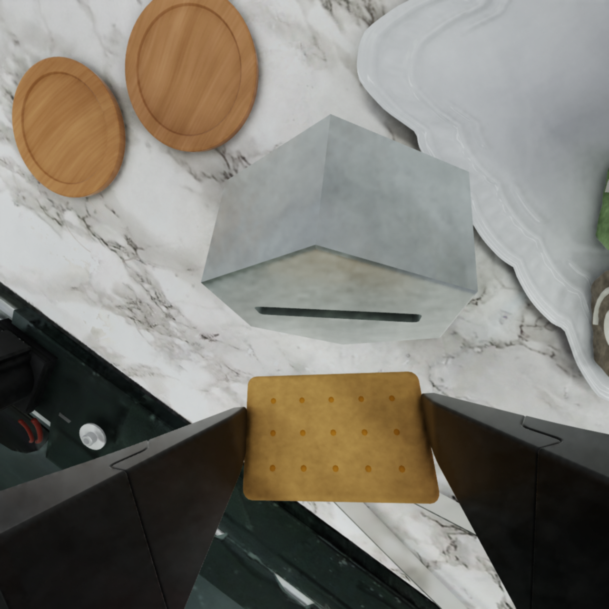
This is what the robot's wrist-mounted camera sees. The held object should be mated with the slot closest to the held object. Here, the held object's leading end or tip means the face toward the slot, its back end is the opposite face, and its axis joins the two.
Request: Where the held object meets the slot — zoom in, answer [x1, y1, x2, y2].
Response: [200, 220, 510, 530]
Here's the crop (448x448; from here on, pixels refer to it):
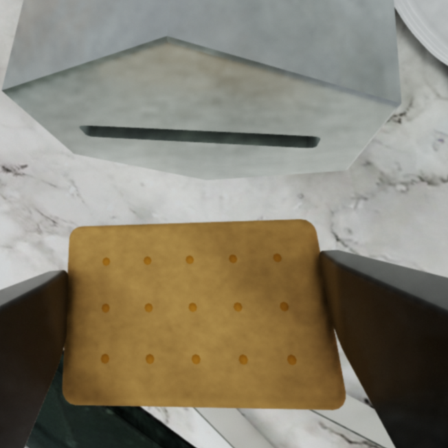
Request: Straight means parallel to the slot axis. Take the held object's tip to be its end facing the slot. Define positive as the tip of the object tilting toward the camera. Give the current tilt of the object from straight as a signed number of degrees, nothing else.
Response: -5
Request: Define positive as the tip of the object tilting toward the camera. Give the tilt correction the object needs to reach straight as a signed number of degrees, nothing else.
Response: 5
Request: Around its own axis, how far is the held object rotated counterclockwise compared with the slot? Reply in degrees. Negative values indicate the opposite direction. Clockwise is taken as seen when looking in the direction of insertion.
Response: -2
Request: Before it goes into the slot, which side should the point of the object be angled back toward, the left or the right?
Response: It should be angled back toward the right.
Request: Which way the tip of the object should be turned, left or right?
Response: It should be turned to the right.
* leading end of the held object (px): (188, 224)
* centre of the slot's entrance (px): (194, 136)
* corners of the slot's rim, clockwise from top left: (76, 124), (321, 136), (315, 148), (87, 136)
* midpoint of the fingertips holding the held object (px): (195, 275)
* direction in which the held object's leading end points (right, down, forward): [0.00, -0.91, 0.42]
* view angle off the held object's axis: 78°
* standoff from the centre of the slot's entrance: 21.5 mm
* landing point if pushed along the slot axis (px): (195, 139)
